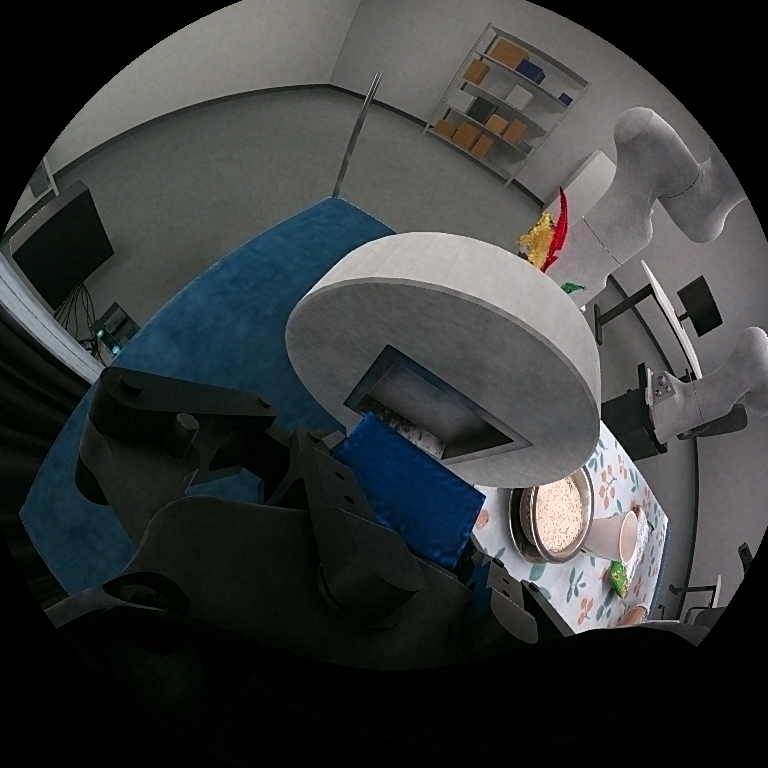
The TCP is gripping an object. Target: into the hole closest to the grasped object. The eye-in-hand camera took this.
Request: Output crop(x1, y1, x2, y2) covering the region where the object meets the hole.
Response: crop(230, 260, 560, 590)
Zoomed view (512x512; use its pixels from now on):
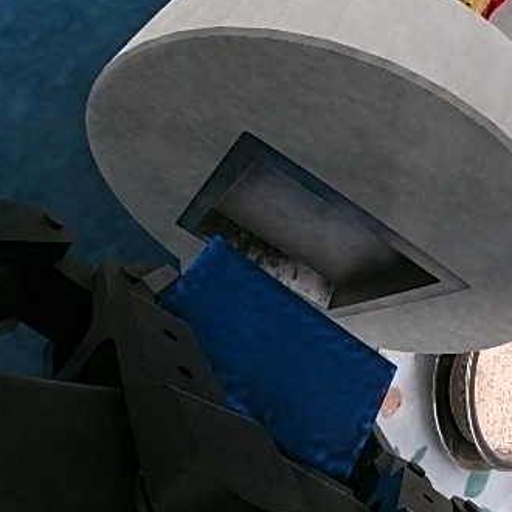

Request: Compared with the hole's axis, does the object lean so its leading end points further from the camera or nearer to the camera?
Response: further

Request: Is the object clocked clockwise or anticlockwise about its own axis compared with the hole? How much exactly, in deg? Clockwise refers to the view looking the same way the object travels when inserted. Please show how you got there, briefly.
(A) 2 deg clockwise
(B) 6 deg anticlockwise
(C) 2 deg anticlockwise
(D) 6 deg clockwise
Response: Across its leading end, its midline runs from [188, 275] to [341, 384]
Matched to the hole, that would run from [191, 272] to [335, 385]
So it's rolled about 6° anticlockwise
=> B

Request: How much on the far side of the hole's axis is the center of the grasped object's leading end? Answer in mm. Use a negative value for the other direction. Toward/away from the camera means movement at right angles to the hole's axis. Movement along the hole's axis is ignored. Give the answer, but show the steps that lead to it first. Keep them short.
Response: Leading end at [267, 333], hole at [302, 252]
Gap along the axis ≈ 27.0 mm
Pushed straight in, it lands at [298, 264]
Its miss has a component of 12.0 px further from the camera
Scale that way ≈ 1.21 px/mm
Offset = 12.0 / 1.21 = 9.9 mm
=> 9.9

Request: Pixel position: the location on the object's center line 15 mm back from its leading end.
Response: [243, 370]

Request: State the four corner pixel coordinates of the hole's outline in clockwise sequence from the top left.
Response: [257, 156], [442, 281], [328, 310], [193, 227]

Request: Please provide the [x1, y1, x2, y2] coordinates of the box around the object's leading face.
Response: [170, 233, 399, 395]

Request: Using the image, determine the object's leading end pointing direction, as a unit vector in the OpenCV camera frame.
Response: [0.51, -0.62, 0.60]

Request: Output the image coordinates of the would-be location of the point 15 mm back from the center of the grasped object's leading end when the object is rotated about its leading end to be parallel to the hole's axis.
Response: [247, 374]

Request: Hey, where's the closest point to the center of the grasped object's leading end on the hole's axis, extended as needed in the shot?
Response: [269, 326]

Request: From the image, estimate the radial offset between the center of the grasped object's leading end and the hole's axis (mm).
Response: 10.0 mm
